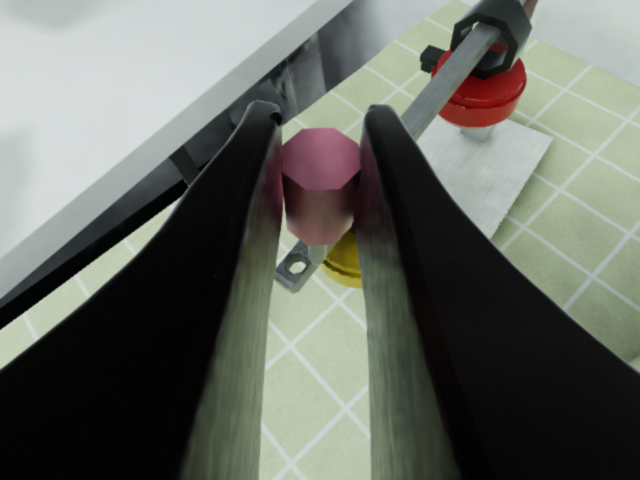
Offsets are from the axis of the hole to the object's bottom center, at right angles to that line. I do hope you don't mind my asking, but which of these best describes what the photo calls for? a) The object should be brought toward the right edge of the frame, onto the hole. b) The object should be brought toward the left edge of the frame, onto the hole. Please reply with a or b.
b
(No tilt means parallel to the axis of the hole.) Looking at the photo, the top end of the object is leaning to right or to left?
right
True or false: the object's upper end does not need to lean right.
true
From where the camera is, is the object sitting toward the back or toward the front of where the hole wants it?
front
